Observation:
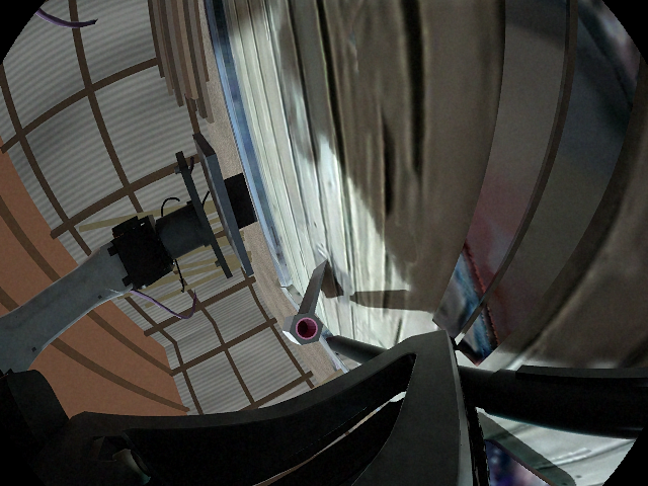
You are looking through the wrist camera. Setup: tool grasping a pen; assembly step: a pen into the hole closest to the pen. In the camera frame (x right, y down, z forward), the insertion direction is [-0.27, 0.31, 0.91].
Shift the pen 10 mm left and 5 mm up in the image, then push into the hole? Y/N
No. Tilt the pen's back end 4 degrees left and 5 degrees up in the image, pivoting on its leading end. Then make that move, and slide it straight in.
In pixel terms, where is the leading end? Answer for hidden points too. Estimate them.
(326, 339)
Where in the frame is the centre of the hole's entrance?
(306, 328)
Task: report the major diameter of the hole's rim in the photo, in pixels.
19 px
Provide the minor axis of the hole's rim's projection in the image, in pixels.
19 px
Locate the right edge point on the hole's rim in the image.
(316, 328)
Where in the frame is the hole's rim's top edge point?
(306, 318)
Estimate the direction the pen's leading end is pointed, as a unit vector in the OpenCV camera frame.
[-0.33, 0.21, 0.92]
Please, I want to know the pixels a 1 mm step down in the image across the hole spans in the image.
2.1
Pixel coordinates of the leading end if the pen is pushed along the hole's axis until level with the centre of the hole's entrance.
(325, 339)
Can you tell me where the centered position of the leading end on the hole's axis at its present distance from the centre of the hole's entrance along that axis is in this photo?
(307, 328)
